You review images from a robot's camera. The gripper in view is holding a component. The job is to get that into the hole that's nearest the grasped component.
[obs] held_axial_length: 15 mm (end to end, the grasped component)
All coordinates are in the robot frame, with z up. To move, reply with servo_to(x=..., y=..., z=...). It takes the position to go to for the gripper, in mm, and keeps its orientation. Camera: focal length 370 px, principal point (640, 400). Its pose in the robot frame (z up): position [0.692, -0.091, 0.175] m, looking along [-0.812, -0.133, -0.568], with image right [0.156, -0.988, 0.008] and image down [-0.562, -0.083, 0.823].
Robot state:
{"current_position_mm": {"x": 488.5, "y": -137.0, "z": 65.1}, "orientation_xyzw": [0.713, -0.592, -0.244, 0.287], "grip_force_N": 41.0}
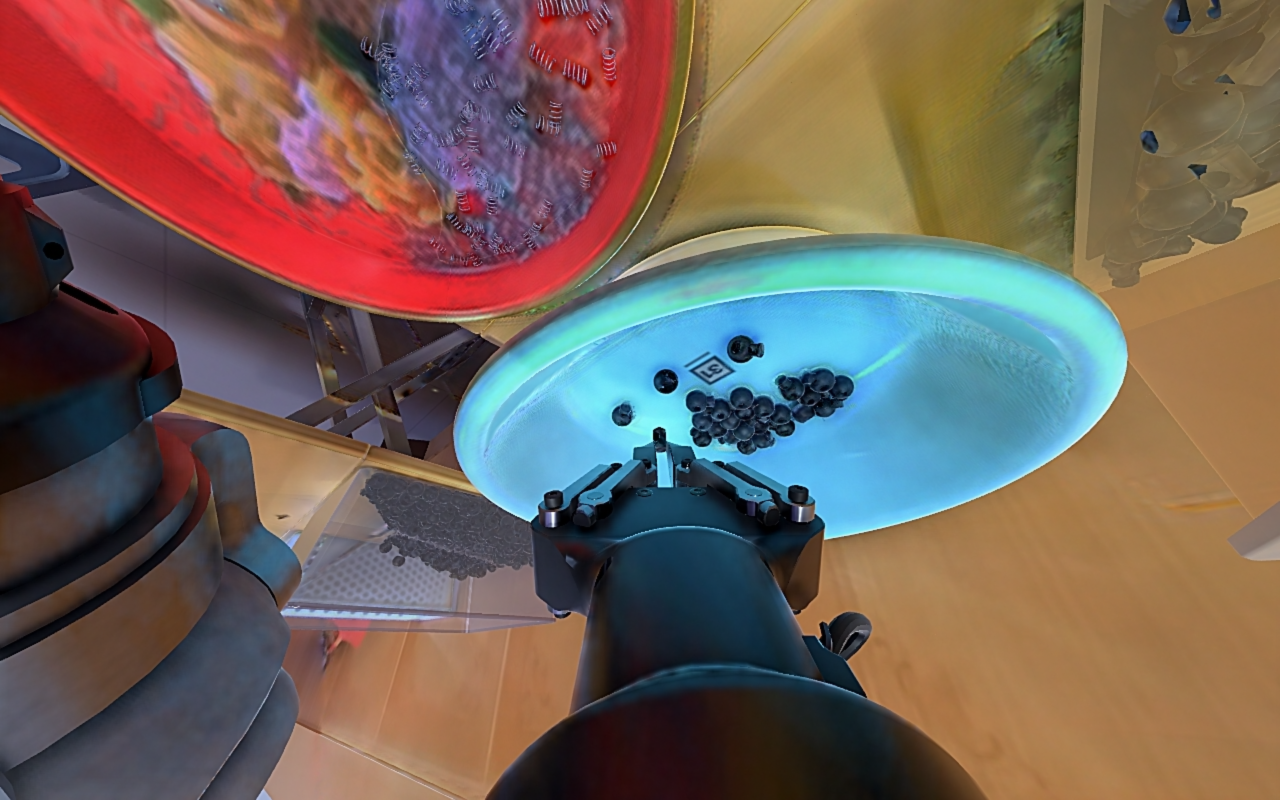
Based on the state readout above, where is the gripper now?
{"x": 488.5, "y": -137.0, "z": 65.1}
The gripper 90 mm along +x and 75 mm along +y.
servo_to(x=578.5, y=-62.0, z=65.1)
